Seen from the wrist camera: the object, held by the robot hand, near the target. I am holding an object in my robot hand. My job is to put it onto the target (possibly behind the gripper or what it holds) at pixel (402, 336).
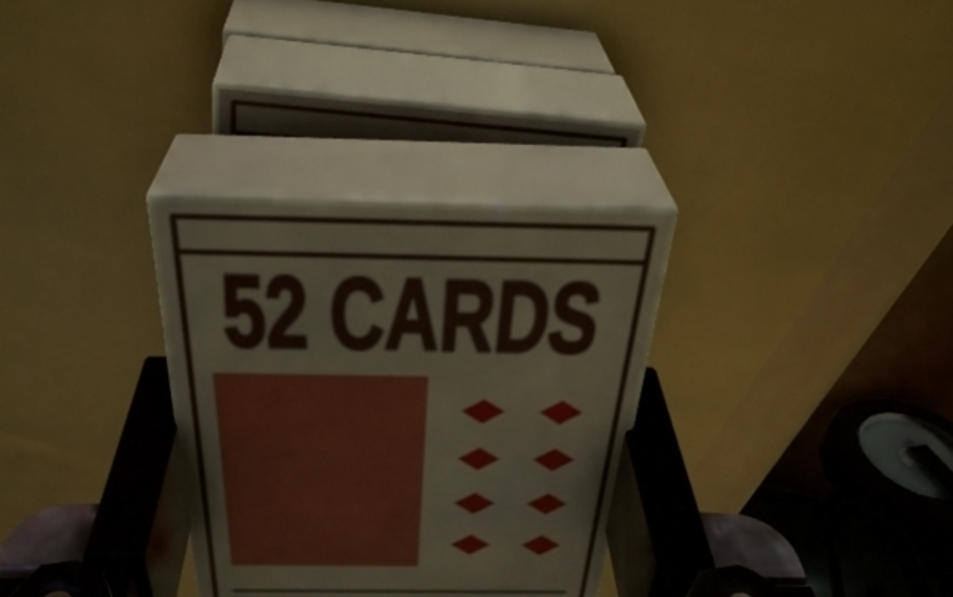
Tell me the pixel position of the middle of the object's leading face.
[404, 392]

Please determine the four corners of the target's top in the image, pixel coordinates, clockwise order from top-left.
[209, 78], [651, 122], [536, 514], [212, 499]

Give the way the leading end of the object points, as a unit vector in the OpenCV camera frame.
[-0.03, -0.52, 0.85]

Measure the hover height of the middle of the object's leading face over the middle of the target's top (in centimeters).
1.39

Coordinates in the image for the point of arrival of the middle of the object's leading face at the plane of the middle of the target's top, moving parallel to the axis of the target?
[403, 337]

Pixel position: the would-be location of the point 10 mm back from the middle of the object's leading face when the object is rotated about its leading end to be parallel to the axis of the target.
[406, 438]

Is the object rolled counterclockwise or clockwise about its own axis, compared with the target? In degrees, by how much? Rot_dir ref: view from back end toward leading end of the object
5 degrees counterclockwise

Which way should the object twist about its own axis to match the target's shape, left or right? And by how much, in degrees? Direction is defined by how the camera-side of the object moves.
5 degrees right

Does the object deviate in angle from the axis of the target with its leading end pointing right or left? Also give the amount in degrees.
1 degree right

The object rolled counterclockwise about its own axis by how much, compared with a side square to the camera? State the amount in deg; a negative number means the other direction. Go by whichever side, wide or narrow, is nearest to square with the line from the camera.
-2

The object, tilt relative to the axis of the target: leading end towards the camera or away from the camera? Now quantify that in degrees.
4 degrees away

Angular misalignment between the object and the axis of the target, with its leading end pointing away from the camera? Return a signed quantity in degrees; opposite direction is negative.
+4

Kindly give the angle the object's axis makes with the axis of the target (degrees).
4
